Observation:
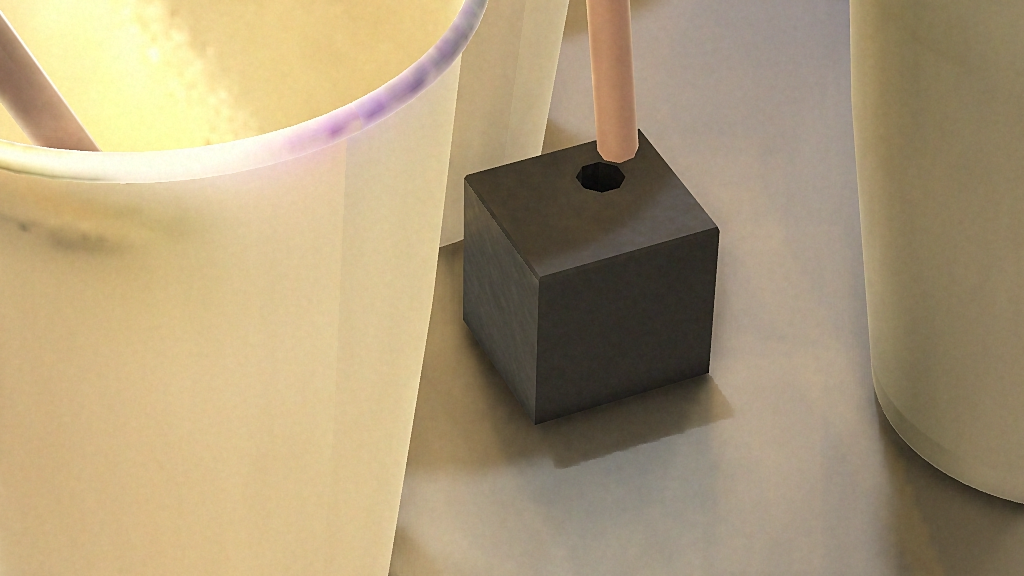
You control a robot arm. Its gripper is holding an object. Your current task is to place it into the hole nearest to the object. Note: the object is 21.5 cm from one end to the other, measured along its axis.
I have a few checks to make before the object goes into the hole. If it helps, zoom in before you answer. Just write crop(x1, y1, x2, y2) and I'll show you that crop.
crop(420, 0, 740, 320)
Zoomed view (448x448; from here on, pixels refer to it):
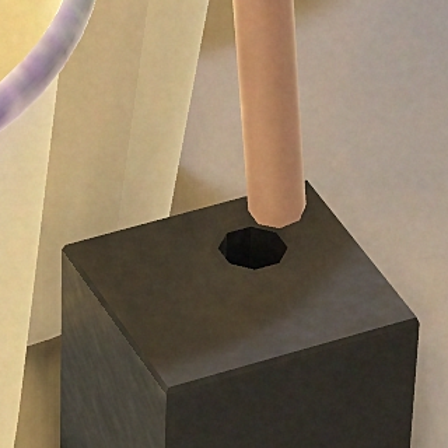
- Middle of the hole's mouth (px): (252, 247)
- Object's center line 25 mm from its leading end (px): (264, 25)
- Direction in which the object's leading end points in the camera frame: [0.07, 0.67, 0.74]
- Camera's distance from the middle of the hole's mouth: 45.1 cm
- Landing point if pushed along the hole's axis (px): (273, 288)
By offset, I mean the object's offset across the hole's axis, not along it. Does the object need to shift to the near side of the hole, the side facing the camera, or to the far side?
far
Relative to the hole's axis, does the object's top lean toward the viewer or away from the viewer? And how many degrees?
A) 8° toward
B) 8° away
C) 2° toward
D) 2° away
A
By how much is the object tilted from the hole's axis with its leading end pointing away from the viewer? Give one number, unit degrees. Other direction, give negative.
+8
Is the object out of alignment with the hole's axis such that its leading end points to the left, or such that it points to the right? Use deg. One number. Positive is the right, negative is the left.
+5
